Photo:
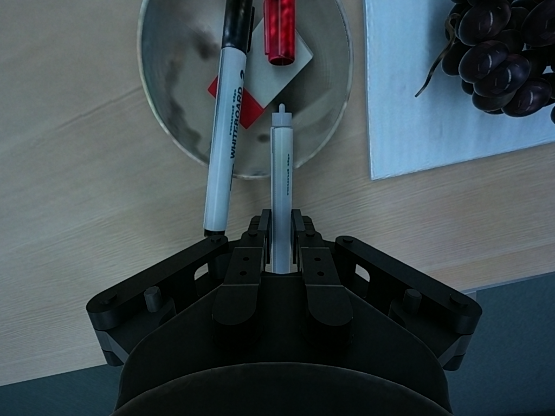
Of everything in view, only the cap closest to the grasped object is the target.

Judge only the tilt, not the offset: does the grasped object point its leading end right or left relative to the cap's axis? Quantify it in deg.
1° right

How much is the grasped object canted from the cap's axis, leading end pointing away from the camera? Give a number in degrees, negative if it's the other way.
-4

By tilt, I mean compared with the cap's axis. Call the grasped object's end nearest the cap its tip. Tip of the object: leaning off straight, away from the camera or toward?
Toward
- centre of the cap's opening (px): (281, 62)
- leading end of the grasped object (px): (281, 103)
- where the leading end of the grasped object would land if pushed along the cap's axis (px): (281, 60)
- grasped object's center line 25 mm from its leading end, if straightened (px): (282, 148)
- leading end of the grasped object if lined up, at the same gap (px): (281, 104)
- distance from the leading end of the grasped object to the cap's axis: 2.2 mm
